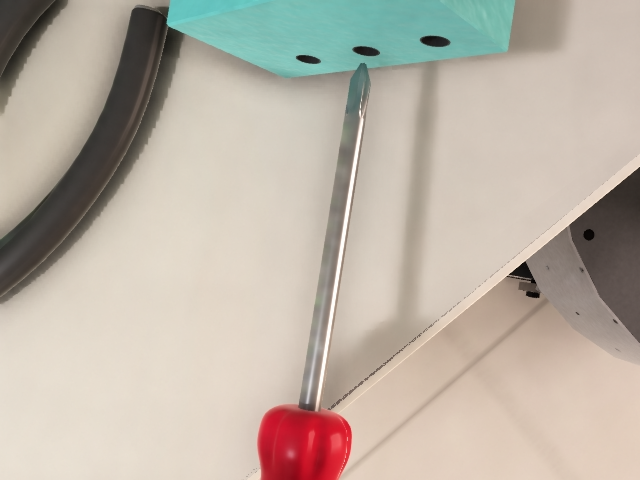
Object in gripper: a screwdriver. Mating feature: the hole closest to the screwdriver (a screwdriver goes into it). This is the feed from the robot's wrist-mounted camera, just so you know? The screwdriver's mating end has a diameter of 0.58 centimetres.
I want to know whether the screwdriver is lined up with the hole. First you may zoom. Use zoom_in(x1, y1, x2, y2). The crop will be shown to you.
zoom_in(230, 10, 430, 210)
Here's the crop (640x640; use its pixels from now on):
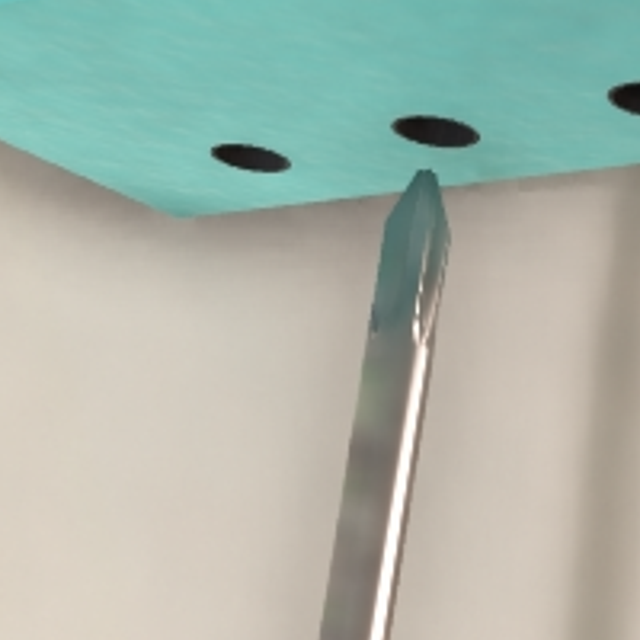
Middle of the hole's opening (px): (435, 132)
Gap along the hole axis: 4 mm
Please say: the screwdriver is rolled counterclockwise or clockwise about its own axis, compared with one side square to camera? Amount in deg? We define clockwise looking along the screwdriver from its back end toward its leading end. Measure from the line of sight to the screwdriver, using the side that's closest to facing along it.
Counterclockwise, 30.1 degrees
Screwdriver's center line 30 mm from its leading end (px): (372, 515)
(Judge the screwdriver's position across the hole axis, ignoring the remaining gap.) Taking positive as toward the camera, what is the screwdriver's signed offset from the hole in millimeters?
+2 mm
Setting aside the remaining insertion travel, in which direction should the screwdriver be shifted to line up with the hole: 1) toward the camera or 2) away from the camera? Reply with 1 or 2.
2
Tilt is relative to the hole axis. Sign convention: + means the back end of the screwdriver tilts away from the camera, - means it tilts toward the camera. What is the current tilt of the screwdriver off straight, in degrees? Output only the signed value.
-5.3
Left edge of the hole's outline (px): (395, 126)
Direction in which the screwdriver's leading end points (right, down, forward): [0.16, -0.98, 0.12]
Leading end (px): (427, 171)
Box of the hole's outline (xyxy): [395, 117, 474, 146]
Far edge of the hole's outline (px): (433, 145)
